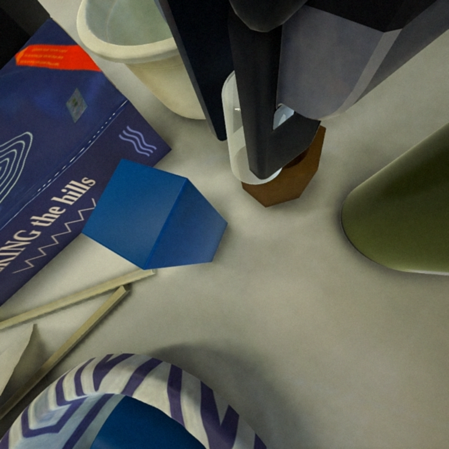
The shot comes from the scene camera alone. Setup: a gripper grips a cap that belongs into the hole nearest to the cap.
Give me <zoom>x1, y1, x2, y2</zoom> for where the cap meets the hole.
<zoom>180, 40, 380, 240</zoom>
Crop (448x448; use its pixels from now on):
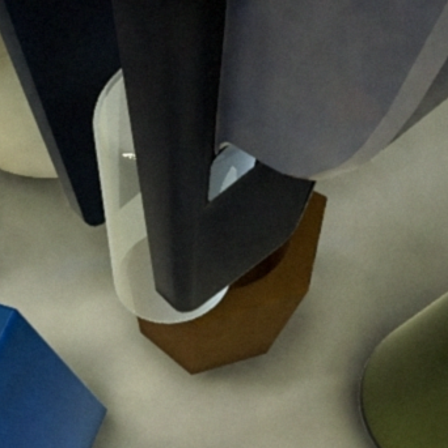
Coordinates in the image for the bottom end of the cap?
(170, 273)
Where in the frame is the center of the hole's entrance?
(221, 234)
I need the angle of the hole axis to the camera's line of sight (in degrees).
41
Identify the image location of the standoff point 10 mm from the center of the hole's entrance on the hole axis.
(229, 193)
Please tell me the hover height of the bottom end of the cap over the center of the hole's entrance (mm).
1.4
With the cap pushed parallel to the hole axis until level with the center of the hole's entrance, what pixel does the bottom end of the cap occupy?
(170, 277)
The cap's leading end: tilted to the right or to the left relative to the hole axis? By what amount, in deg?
3° left
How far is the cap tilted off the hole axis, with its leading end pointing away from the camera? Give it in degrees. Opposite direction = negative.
-3
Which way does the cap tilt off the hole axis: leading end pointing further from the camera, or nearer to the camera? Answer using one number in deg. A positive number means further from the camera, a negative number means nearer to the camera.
-3
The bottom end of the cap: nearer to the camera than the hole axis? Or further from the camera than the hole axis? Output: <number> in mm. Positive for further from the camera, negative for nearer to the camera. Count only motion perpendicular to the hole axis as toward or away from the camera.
-10.3
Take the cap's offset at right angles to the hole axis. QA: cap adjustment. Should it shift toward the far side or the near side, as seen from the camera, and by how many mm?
Far side, 10.3 mm
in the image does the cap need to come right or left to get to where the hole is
right
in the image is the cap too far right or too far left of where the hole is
too far left
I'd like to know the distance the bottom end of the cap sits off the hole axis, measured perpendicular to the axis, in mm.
14.4
